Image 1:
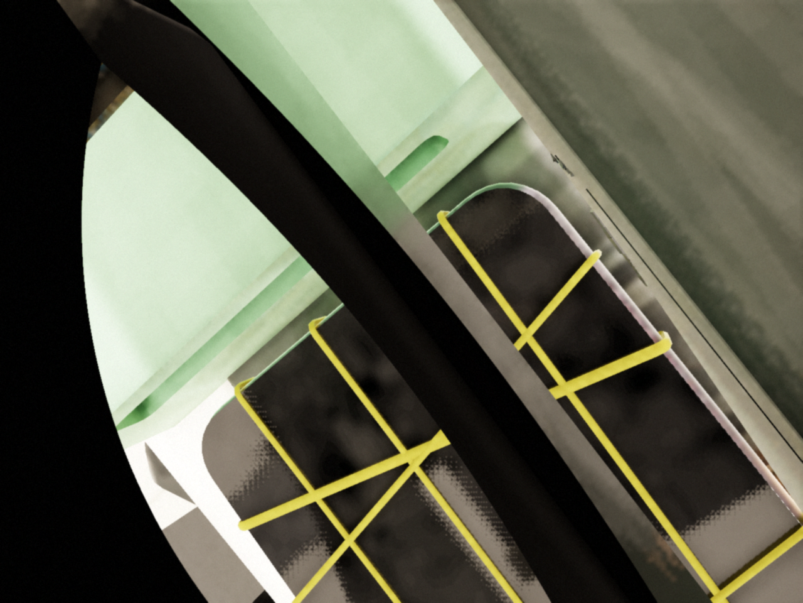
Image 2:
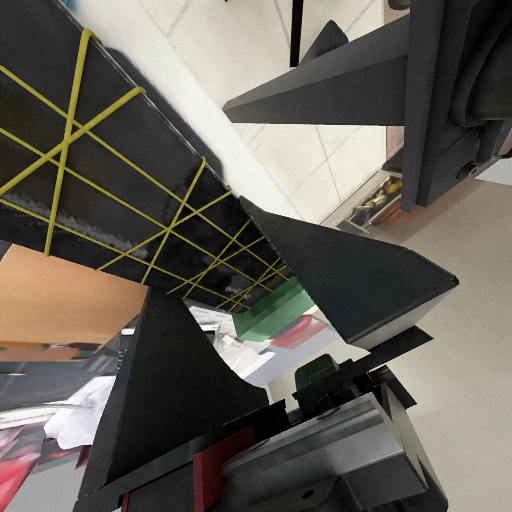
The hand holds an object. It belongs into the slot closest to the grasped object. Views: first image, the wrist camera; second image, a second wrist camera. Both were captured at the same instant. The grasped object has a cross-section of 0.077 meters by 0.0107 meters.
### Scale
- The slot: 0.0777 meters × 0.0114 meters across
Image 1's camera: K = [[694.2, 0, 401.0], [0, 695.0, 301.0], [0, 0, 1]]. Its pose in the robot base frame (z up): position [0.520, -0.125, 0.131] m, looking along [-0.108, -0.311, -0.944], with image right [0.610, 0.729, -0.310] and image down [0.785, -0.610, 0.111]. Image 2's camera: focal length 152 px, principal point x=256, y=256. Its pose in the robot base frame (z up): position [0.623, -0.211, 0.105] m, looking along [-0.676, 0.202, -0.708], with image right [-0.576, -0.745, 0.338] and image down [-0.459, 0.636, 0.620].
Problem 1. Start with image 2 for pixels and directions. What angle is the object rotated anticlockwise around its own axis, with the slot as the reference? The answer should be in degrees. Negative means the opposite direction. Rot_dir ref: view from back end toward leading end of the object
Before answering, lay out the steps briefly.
Across its leading end, its midline runs from x=244, y=308 to x=294, y=271
Matched to the slot, that would run from x=244, y=309 to x=294, y=271
So it's rolled about 1° clockwise
Answer: -1

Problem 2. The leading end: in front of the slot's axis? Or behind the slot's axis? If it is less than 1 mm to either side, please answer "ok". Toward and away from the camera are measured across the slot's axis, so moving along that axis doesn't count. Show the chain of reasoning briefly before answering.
Image 2: leading end at x=268, y=290, slot at x=279, y=291
Image 1: leading end at x=334, y=304, slot at x=268, y=297
Let g be the gap along the axis, d the offset away from image 2's camera, and s the offset downward in image 2
s ≈ 4.9 mm
In image 2 it looks 9.4 mm out along the axis: 0.54 g + 0.84 d - 0.02 s = 9.4
In image 1 it looks 7.4 mm out along the axis: 0.97 g + 0.14 d - 0.18 s = 7.4
Solving: g = 7.6 mm, d = 6.4 mm
Answer: behind

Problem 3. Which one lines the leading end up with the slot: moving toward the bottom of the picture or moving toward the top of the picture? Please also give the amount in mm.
4.9 mm up

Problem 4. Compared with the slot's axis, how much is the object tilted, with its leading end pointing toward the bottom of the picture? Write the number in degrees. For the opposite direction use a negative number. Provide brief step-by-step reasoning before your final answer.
Leading end at x=268, y=290
50 mm back along its center line: x=234, y=270
If it were straight, that would be at x=233, y=270
The difference has a component of 0.5 px toward the top of the picture
At about 1.36 px/mm, that's 0.5 / 1.36 = 0.4 mm
Its back end leans asin(0.4 / 50) = 0° that way
Answer: 0

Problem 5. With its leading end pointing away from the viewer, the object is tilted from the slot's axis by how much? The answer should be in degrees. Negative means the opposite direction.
0
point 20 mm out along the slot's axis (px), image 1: x=340, y=393
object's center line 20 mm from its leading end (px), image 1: x=407, y=401
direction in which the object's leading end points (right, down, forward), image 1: [-0.60, -0.79, 0.11]
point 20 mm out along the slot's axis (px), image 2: x=269, y=284
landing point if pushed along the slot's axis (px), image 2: x=272, y=293
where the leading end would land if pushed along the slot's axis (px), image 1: x=307, y=268

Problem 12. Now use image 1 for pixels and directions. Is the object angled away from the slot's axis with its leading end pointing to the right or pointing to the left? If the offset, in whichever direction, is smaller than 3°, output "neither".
neither
